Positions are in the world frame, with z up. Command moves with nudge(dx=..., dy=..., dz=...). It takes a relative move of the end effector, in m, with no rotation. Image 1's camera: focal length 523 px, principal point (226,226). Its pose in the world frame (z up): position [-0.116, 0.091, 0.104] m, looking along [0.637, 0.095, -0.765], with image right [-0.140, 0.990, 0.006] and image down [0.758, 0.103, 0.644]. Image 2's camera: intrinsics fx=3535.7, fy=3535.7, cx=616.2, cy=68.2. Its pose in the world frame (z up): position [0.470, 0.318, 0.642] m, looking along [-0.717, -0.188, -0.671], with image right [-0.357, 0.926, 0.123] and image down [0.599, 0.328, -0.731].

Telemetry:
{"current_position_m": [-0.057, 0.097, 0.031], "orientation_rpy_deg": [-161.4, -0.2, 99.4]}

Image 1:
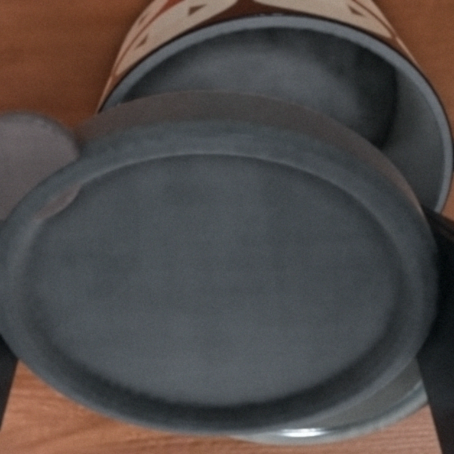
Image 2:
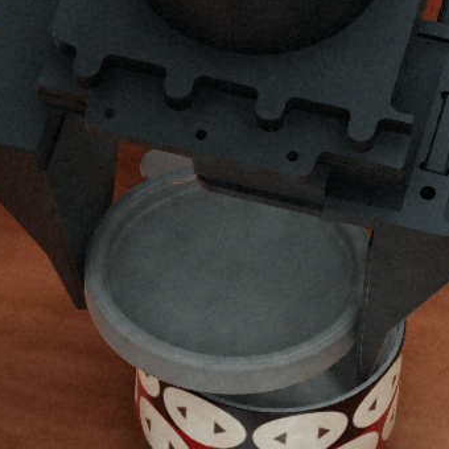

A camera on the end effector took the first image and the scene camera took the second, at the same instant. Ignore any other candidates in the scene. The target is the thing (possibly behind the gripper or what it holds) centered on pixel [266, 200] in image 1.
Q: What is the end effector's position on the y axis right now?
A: 0.097 m
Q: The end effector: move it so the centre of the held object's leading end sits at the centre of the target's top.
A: nudge(dx=-0.008, dy=0.008, dz=-0.012)
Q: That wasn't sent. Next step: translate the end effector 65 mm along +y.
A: nudge(dx=0.000, dy=0.065, dz=0.000)
